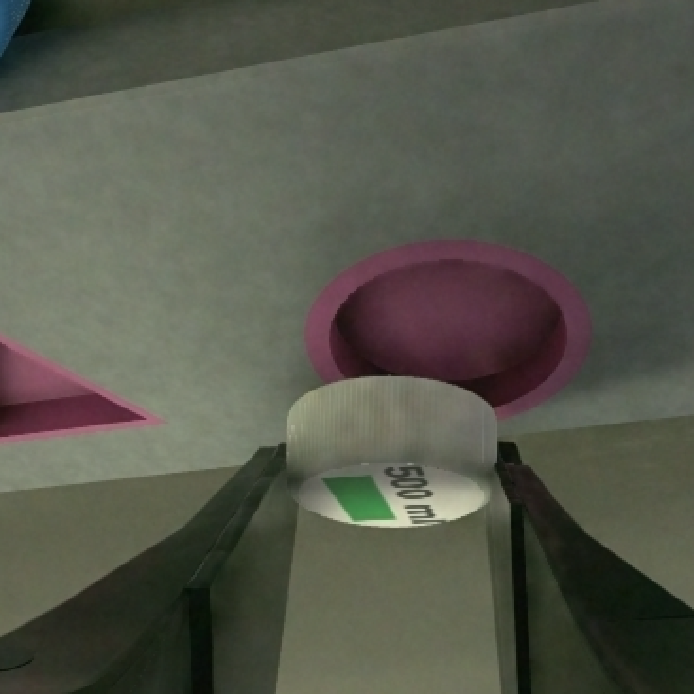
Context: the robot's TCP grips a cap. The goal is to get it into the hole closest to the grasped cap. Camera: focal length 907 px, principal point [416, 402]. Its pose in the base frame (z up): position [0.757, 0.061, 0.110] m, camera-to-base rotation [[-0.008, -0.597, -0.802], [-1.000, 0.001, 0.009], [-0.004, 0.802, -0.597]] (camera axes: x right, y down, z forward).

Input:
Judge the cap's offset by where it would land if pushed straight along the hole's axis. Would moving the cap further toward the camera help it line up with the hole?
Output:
Yes
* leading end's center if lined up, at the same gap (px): [448, 396]
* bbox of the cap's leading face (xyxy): [287, 376, 496, 462]
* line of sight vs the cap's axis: 66°
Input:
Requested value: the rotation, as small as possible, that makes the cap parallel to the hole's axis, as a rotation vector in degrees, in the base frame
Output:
[0, 11, 0]
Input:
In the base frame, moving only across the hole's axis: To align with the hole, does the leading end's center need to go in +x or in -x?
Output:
+x
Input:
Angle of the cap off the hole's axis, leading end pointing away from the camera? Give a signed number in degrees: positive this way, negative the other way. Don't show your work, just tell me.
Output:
-11
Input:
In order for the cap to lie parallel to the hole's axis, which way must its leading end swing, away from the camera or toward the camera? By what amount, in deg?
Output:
away, 11°
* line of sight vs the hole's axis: 50°
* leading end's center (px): [392, 423]
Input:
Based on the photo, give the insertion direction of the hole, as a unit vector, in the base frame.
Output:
[0.00, 0.00, -1.00]
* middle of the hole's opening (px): [447, 345]
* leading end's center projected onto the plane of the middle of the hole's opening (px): [393, 373]
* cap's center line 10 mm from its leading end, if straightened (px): [391, 477]
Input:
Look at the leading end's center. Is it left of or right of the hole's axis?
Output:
left
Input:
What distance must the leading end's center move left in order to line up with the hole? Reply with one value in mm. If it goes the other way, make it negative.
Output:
-8.7
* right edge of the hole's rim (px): [566, 345]
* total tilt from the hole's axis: 11°
